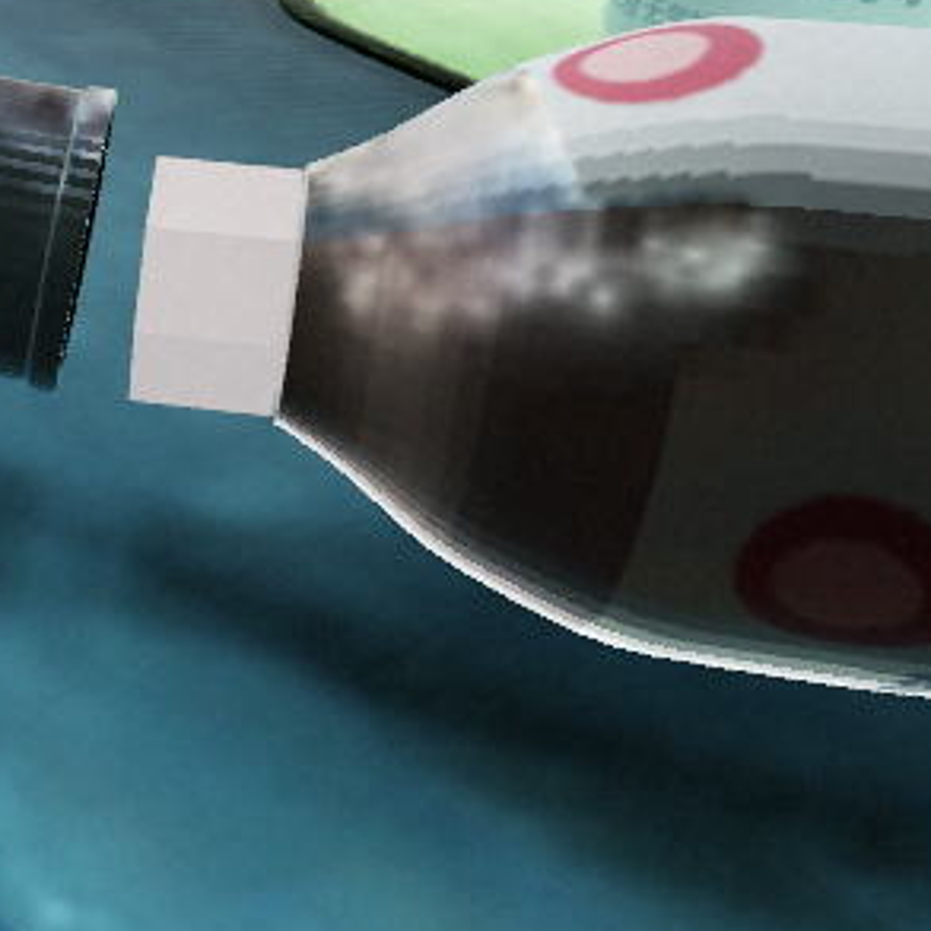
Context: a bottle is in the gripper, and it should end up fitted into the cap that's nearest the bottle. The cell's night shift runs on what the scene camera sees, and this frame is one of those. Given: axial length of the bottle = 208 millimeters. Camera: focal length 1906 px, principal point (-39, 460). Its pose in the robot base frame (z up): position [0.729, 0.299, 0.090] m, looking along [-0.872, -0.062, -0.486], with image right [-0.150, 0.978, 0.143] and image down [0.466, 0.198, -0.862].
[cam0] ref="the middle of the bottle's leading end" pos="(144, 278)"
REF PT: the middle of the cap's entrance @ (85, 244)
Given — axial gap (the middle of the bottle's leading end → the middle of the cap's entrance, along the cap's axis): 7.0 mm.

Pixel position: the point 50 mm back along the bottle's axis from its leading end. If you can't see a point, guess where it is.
(613, 331)
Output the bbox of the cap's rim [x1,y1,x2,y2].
[59, 108, 112, 376]
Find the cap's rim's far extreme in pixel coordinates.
(88, 245)
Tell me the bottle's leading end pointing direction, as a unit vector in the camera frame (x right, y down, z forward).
[-0.98, -0.12, 0.12]
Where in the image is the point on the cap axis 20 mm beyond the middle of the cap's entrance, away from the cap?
(267, 279)
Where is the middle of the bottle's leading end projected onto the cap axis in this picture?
(149, 256)
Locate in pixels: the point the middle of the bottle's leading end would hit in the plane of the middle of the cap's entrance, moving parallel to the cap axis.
(81, 266)
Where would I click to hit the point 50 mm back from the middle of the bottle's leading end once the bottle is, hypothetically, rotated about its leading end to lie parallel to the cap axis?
(601, 367)
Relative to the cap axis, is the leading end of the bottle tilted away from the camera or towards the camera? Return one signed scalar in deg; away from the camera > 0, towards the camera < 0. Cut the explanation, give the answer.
3
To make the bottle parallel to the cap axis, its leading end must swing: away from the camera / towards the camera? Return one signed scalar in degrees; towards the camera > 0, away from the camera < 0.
3
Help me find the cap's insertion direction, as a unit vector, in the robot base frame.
[0.00, -1.00, 0.00]
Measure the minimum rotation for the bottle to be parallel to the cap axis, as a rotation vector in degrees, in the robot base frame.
[-5, 0, 1]
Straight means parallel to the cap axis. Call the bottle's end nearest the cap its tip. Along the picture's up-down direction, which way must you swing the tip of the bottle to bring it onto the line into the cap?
Upward
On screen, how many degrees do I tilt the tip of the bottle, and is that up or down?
5°, up
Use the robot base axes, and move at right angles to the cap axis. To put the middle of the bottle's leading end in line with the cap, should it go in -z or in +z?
+z
